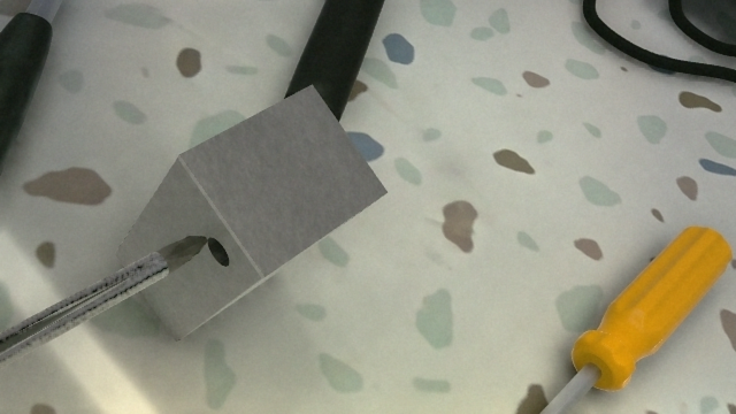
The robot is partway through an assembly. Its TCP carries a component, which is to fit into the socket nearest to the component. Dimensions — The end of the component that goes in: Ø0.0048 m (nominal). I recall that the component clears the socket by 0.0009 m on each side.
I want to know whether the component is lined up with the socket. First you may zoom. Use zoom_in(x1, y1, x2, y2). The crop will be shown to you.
zoom_in(90, 150, 260, 320)
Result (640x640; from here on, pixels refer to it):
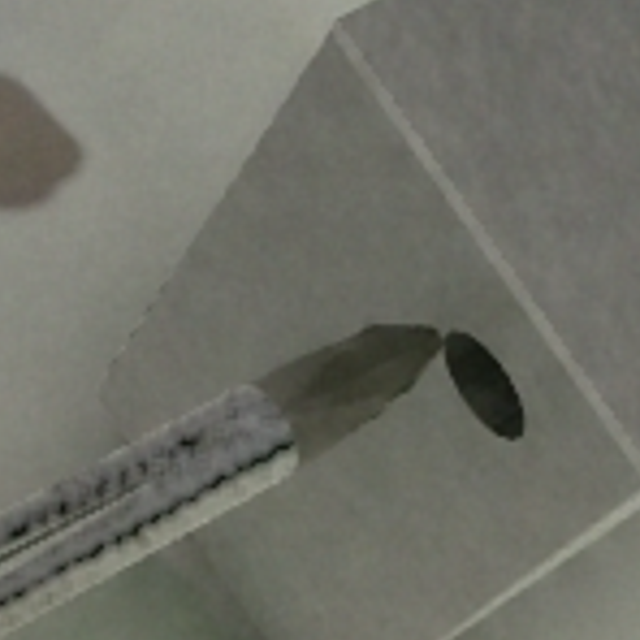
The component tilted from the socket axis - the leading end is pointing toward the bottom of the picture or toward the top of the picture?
Down
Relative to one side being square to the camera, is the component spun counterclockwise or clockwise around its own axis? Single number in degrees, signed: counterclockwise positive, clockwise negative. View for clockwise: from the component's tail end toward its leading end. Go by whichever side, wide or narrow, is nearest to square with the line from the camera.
7
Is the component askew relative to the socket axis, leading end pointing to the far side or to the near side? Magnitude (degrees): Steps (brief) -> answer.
If it were straight, the component would be seen about 67° from end-on
It's seen about 59° from end-on
Its tail end leans 67 - 59 = 8° to the near side, so its leading end points to the far side
Answer: Far side, 8°
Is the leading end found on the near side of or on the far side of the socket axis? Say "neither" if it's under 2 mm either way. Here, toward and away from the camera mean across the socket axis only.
Near side
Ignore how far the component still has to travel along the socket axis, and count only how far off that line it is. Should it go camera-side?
No.
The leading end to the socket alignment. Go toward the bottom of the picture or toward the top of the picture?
Down
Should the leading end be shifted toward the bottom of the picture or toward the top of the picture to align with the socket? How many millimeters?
Down, 3.3 mm
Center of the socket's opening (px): [483, 385]
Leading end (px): [436, 337]
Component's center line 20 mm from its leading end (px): [90, 525]
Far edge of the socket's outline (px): [462, 398]
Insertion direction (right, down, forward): [0.68, -0.47, 0.56]
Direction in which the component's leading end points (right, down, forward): [0.62, -0.39, 0.68]
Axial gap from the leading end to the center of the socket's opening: 3.3 mm
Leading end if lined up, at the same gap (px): [432, 418]
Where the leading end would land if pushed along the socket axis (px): [490, 304]
